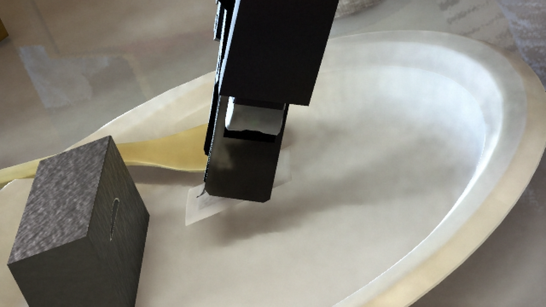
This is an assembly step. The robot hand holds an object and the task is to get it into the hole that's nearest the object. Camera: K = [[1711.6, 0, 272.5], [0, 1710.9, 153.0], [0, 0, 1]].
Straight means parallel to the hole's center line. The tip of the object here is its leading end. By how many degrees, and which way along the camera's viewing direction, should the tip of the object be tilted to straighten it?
2° toward the camera

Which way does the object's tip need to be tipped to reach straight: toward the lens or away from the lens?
Toward the lens, by 2°.

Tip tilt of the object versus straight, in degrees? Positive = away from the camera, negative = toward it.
+2°

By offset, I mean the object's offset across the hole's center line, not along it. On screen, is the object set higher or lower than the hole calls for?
lower

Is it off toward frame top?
No

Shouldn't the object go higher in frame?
Yes

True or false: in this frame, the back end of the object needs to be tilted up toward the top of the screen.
False

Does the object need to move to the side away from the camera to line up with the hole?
No
